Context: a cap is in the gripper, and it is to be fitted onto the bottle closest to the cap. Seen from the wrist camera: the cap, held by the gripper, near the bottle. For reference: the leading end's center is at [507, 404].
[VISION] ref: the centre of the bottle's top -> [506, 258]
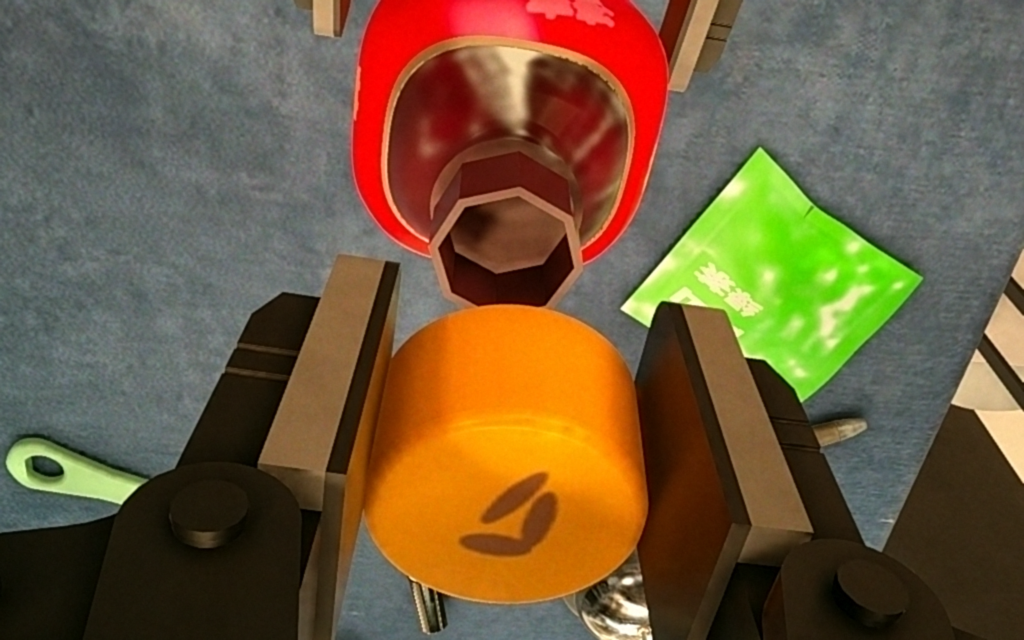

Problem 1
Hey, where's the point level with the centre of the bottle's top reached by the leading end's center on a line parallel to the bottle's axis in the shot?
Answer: [508, 235]
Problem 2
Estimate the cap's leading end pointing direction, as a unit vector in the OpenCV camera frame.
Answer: [0.01, -0.61, 0.79]
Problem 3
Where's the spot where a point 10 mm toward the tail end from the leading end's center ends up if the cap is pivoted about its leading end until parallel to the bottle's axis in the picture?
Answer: [507, 461]
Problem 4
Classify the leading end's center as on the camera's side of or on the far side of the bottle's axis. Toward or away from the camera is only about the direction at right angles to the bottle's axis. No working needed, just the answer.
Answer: camera's side
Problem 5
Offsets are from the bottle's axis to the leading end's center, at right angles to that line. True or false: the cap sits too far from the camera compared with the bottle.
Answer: False
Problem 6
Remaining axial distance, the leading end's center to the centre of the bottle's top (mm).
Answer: 43.0 mm
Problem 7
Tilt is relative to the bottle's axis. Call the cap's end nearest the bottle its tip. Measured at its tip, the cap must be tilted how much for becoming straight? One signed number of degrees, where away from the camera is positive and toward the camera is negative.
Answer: +5°
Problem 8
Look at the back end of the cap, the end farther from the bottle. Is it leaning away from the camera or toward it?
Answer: Away
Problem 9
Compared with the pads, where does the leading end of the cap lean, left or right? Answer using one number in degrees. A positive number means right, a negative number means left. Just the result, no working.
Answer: -1
